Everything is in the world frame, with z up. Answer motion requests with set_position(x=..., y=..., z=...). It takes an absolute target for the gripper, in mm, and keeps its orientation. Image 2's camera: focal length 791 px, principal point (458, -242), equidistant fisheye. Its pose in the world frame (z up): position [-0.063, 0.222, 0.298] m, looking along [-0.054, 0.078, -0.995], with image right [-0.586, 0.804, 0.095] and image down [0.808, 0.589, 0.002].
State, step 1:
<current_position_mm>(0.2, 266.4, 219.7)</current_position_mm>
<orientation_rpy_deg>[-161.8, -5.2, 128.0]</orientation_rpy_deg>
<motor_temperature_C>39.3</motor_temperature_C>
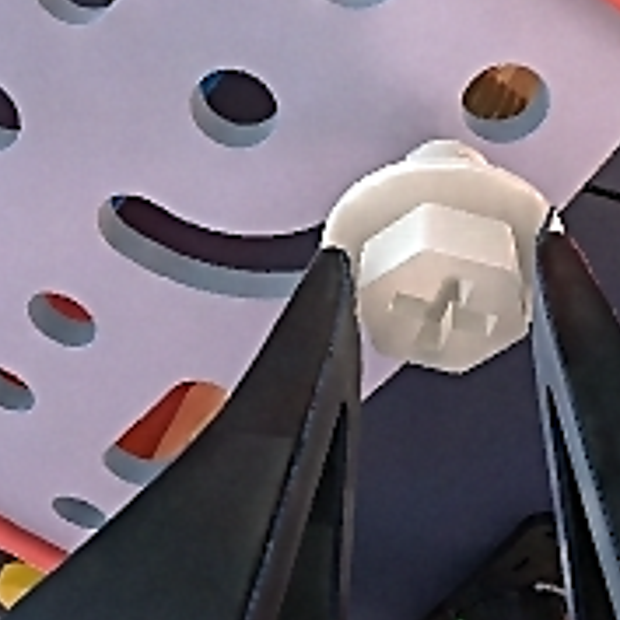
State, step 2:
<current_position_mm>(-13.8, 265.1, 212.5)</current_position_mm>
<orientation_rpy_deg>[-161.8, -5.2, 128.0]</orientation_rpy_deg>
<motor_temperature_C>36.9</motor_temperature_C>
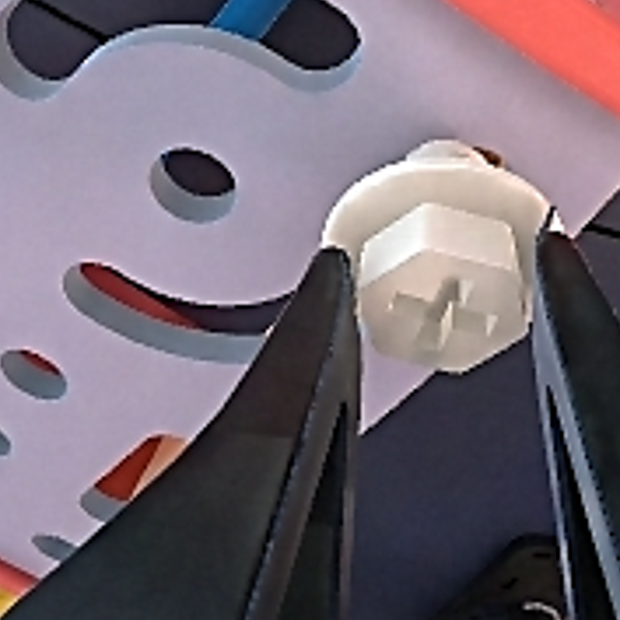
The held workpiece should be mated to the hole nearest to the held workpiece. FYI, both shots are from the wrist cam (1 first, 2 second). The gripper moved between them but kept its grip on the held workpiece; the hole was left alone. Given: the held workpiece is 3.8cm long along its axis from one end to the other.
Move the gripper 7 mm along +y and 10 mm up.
set_position(x=-13.8, y=272.1, z=222.5)
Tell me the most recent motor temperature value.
36.9 C
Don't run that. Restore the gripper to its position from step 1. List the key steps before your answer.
Now at (-13.8, 265.1, 212.5)
Move by (14.0, 1.3, 7.2)
x: -13.8 + 14.0 = 0.2
y: 265.1 + 1.3 = 266.4
z: 212.5 + 7.2 = 219.7
Answer: set_position(x=0.2, y=266.4, z=219.7)
